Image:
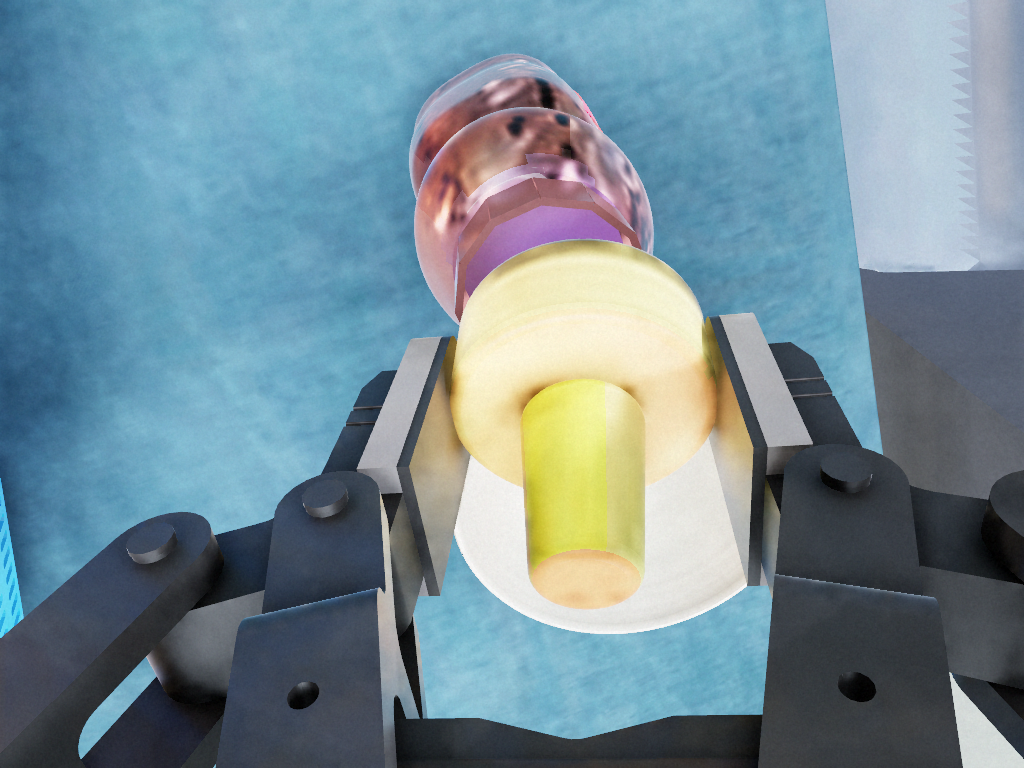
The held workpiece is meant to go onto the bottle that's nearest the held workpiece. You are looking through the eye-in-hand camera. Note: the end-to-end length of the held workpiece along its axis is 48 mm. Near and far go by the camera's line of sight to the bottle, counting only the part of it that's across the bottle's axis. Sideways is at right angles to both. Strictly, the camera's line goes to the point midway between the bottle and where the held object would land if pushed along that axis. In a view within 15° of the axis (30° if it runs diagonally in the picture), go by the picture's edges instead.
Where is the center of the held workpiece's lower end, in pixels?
x=580, y=337
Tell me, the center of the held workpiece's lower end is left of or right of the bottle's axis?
right
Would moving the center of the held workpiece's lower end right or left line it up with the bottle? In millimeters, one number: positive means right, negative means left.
-1.9
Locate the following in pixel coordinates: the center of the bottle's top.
x=553, y=296
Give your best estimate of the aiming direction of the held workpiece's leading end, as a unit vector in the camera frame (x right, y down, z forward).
[0.05, -0.68, 0.73]
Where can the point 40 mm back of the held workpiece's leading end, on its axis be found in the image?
x=584, y=531
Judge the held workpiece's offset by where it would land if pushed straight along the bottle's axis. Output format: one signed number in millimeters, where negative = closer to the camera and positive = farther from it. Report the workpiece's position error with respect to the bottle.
5.4
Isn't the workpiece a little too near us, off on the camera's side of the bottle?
No
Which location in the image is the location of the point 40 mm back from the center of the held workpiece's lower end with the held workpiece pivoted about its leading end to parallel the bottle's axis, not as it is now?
x=629, y=467
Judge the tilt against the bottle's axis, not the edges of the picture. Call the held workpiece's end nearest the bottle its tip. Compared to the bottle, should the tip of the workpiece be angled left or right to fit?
Left.
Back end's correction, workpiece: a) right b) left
a
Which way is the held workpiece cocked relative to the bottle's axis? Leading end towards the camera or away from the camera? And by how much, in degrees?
towards, 13°
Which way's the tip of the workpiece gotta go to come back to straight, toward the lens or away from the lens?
Away
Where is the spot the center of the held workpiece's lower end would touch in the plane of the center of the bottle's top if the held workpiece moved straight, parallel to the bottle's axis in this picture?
x=573, y=319
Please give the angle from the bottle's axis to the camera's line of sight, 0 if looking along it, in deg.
22°
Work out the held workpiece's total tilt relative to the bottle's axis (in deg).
17°
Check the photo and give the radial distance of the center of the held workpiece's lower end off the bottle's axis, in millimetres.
5.7 mm
